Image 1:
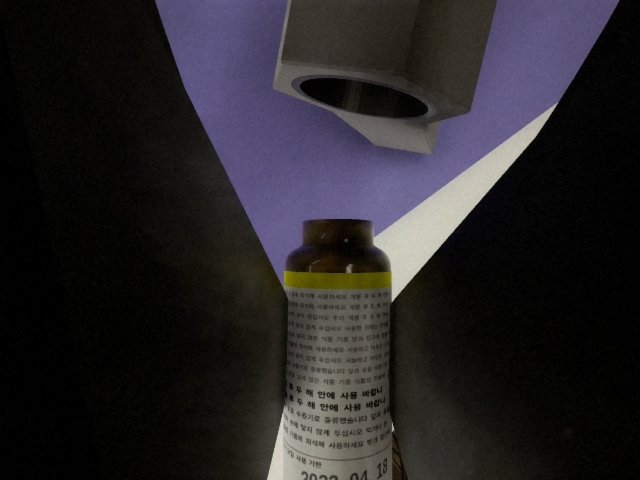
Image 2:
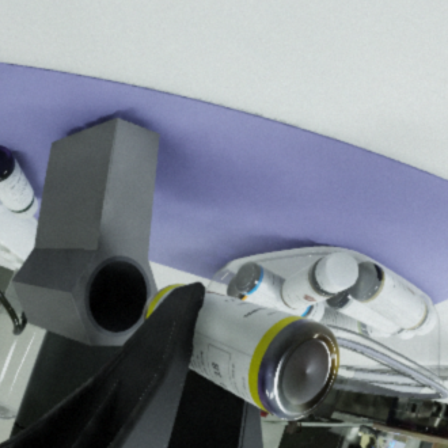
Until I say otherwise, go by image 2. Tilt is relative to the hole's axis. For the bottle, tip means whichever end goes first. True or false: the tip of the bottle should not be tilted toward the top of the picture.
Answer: True
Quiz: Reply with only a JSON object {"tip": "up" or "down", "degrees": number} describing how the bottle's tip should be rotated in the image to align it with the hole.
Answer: {"tip": "down", "degrees": 6}
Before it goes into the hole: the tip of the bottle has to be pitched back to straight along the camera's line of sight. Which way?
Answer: Toward the lens
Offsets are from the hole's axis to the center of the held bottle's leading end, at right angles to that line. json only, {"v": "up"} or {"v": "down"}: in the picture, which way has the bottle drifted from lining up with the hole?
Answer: {"v": "down"}
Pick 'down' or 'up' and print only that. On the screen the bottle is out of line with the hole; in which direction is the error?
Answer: down
